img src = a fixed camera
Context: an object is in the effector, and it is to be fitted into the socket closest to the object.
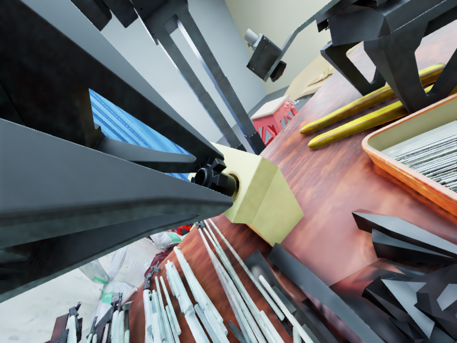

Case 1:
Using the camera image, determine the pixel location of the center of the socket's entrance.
(228, 187)

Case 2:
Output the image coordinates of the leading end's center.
(228, 187)

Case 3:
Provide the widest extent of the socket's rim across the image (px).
30

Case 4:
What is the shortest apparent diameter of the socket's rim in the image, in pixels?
20

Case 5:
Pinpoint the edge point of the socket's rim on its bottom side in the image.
(224, 202)

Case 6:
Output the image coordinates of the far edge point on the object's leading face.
(221, 185)

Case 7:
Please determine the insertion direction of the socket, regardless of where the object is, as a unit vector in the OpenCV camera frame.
[0.71, 0.29, 0.64]

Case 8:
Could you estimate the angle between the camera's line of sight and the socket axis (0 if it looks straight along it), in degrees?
48

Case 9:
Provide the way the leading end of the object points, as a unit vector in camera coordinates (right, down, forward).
[0.72, 0.28, 0.63]

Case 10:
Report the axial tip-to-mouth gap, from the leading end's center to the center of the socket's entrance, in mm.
2.6

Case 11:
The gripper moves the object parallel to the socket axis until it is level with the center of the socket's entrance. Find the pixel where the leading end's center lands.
(231, 188)

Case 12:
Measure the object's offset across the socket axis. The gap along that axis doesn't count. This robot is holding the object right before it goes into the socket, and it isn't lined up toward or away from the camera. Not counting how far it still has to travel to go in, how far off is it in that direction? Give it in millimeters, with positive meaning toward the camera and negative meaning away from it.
+3.1 mm

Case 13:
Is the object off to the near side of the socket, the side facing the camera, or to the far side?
near
